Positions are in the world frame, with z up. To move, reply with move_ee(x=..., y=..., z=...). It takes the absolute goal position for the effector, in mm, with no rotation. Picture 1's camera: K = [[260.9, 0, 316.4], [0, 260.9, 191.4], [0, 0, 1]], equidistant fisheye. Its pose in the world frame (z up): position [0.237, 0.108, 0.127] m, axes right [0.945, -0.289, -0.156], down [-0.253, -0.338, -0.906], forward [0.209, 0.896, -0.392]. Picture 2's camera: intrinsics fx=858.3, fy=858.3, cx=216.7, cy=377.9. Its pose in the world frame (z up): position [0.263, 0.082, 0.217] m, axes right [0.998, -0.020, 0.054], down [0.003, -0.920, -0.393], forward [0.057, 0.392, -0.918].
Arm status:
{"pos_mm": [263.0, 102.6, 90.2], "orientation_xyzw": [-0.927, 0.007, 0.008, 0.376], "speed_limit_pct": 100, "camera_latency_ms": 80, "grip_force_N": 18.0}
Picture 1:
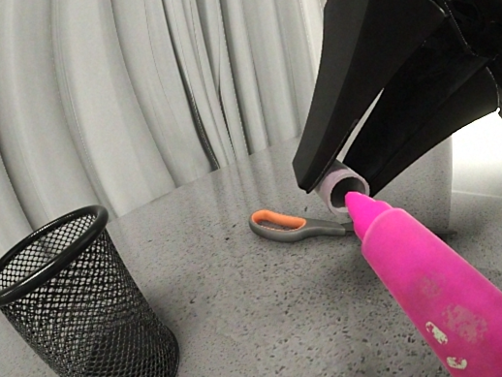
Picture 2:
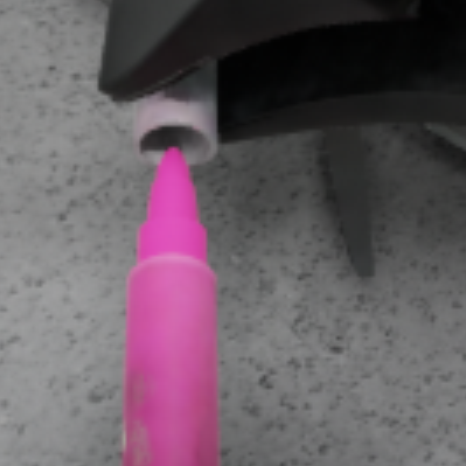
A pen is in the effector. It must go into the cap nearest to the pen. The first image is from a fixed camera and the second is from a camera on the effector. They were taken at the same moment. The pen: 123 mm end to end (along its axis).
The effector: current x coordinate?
263.0 mm

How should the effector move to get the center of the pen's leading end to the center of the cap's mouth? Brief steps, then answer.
Now at [263.0, 102.6, 90.2]
Move by [0.2, 0.6, -0.3]
x: 263.0 + 0.2 = 263.2
y: 102.6 + 0.6 = 103.2
z: 90.2 - 0.3 = 89.9
Answer: move_ee(x=263.2, y=103.2, z=89.9)

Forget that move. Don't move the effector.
move_ee(x=263.0, y=102.6, z=90.2)
